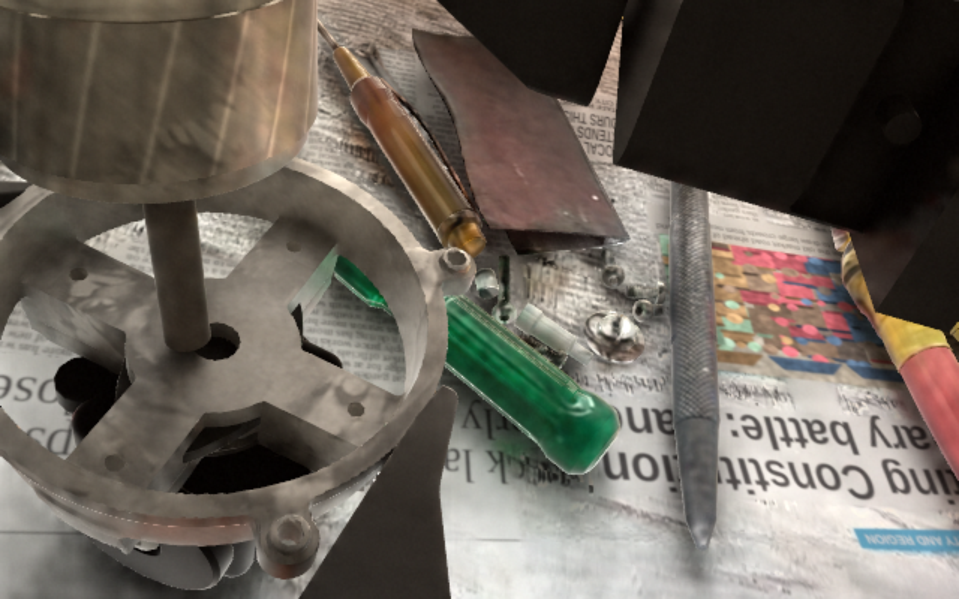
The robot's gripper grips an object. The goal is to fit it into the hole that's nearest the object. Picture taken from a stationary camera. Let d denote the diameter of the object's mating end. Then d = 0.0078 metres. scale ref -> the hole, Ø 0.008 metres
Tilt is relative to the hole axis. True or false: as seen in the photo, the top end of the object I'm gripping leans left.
True

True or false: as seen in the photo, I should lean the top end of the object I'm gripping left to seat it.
False

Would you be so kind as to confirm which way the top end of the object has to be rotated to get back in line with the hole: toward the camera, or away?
Toward

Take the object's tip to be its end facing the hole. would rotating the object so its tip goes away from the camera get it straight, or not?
yes

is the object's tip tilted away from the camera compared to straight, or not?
no

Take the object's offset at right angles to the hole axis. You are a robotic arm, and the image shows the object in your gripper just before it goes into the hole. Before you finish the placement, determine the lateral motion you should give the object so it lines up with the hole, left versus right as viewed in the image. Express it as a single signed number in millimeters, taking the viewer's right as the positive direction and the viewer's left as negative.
+4.8 mm

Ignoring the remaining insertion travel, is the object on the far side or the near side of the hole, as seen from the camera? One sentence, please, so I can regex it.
It is on the near side.

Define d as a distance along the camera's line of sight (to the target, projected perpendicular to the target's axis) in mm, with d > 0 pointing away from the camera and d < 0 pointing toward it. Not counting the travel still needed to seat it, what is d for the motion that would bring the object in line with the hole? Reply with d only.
0.8

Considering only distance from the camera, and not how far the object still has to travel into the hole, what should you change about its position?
Move it farther from the camera
